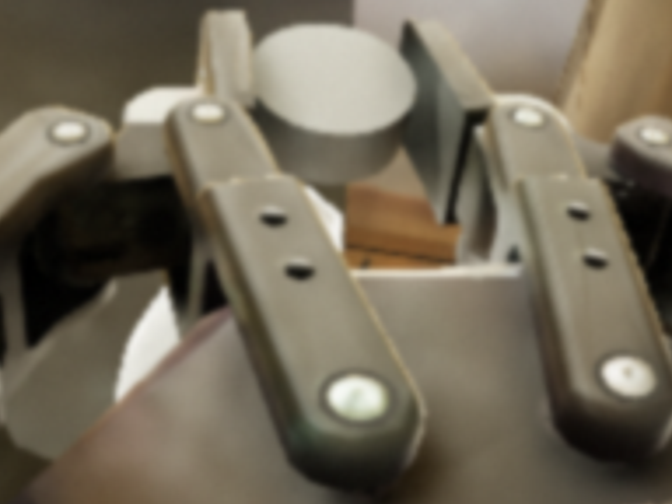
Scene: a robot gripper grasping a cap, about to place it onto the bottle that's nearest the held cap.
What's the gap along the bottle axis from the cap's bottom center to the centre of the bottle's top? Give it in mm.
20.3 mm
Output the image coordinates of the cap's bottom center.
(322, 125)
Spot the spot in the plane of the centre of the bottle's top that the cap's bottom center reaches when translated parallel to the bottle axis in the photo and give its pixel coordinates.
(306, 205)
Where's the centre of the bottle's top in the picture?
(281, 224)
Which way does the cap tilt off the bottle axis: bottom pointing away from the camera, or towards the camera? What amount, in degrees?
4° away
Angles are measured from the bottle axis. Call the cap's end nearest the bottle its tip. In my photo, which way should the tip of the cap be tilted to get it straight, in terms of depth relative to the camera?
Toward the camera
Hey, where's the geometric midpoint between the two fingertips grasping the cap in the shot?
(320, 63)
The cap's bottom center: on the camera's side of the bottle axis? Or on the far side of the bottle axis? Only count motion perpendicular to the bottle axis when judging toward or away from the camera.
Far side
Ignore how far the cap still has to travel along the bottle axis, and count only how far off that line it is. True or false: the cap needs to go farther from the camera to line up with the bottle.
False
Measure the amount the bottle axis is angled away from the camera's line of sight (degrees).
46
